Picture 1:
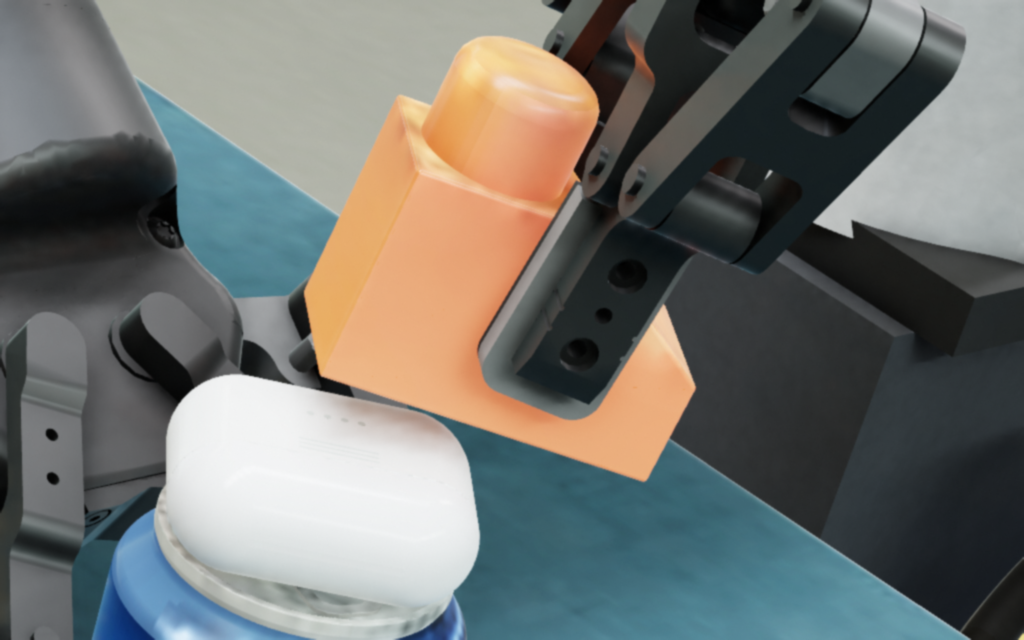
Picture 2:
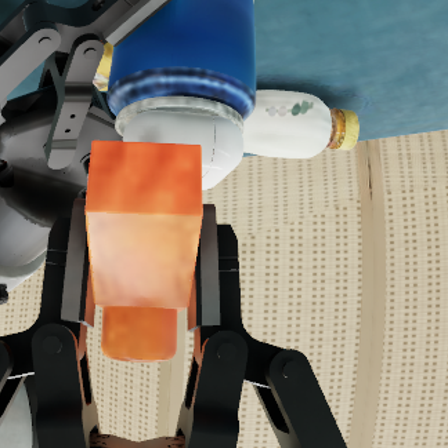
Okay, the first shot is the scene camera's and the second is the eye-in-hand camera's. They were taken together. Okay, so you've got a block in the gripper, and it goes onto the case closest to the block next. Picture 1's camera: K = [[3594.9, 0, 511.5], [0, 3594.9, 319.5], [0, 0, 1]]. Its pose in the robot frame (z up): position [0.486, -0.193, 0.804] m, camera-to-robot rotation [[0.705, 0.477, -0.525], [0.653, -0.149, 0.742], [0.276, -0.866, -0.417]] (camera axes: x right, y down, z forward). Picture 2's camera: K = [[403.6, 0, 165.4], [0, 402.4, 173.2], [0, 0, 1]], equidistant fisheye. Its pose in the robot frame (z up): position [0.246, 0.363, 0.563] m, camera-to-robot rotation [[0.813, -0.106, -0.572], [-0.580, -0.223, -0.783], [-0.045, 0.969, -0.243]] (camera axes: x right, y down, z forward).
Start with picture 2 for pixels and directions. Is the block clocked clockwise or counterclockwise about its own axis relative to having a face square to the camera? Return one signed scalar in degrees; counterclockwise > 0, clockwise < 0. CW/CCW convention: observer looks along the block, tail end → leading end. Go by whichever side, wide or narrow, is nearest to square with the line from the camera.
0

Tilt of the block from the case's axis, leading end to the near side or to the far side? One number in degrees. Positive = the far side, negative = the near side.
+8

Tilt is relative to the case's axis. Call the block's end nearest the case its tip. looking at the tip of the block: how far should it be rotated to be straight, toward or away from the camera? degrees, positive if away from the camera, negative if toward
-8°

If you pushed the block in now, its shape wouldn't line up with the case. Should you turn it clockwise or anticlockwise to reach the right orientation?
Turn it clockwise.

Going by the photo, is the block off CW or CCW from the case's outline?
It's off 4° CCW.

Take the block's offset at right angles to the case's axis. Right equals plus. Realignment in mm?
12 mm

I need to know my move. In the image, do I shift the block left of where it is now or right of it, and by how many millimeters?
Right of it, 12 mm

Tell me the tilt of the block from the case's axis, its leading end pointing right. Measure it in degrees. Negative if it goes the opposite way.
-1

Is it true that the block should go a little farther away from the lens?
Yes

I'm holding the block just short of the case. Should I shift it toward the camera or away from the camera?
I should shift it away from the camera.
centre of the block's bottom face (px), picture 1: (473, 387)
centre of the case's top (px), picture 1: (337, 435)
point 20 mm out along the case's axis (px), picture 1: (368, 332)
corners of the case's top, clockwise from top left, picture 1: (217, 363), (448, 412), (462, 510), (220, 460)
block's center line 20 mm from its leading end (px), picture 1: (521, 292)
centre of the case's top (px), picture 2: (177, 179)
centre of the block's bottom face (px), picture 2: (145, 182)
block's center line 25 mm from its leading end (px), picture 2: (142, 256)
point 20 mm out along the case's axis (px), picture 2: (175, 229)
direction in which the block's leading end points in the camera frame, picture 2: [0.02, -0.92, 0.38]
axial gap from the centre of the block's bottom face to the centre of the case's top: 7 mm
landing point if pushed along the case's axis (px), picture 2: (147, 162)
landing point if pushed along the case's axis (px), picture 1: (461, 423)

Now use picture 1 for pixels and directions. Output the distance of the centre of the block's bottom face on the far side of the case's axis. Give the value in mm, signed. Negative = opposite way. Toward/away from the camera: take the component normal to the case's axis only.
+18

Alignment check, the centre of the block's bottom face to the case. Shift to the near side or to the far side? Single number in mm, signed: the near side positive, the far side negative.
+18
